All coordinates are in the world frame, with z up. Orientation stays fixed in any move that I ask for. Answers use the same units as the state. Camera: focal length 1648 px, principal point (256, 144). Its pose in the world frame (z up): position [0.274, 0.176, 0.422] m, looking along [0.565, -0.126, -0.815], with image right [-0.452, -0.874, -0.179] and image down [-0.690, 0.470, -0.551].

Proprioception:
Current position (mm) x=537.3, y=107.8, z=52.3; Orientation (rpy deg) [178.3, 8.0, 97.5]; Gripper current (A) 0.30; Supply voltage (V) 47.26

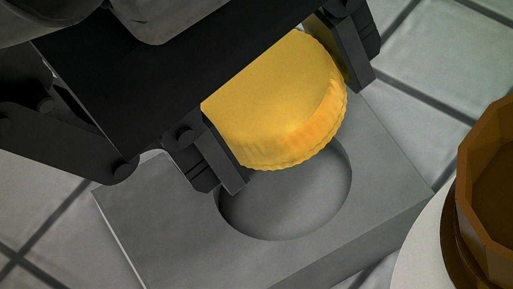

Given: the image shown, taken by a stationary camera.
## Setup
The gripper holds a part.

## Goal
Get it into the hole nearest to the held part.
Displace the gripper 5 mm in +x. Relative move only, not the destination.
x=5.0, y=0.0, z=0.0
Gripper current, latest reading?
0.30 A
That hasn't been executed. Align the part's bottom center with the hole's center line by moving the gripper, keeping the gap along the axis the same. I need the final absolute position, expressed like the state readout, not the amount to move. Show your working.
Now at x=537.3, y=107.8, z=52.3
Move by x=-0.7, y=5.6, z=0.0
x: 537.3 - 0.7 = 536.6
y: 107.8 + 5.6 = 113.4
z: 52.3 + 0.0 = 52.3
Answer: x=536.6, y=113.4, z=52.3
